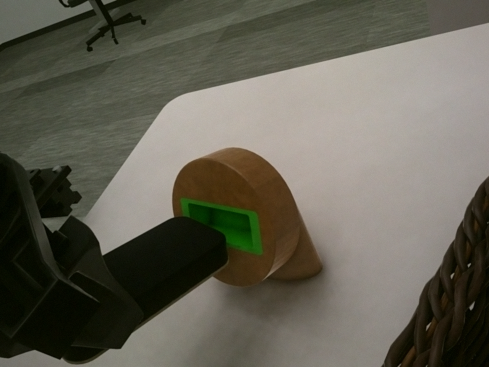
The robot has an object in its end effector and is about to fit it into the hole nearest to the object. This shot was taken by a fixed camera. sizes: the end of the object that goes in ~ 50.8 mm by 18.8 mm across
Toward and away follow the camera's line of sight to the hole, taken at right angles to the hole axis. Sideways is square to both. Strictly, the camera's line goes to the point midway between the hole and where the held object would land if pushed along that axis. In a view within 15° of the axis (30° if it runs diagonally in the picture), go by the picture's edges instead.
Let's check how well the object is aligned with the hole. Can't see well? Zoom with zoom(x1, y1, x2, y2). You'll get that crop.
zoom(90, 120, 320, 350)
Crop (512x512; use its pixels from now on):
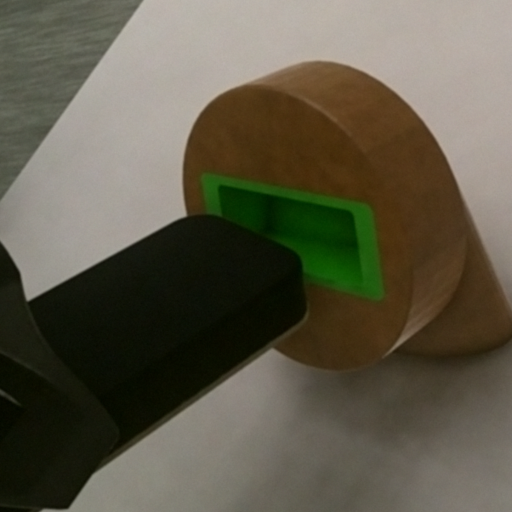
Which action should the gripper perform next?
Tilt the object's back end 6° towards the camera, pivoting on its leading end. Twist it 8° counterclockwise, as seen from its back end. Shift the object 2 mm up in the image and 5 mm towards the camera. Then slide it straight in.
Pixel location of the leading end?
(261, 256)
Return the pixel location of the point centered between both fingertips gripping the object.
(18, 415)
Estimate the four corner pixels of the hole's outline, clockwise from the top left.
(216, 183), (354, 211), (364, 288), (227, 252)
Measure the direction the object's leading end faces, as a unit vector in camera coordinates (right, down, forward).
[0.68, -0.38, 0.63]
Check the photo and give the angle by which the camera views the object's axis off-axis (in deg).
58°
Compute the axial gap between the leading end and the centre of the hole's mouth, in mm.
9 mm
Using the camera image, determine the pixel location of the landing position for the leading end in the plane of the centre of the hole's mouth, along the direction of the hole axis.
(281, 244)
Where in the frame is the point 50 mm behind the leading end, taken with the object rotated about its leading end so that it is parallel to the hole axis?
(128, 332)
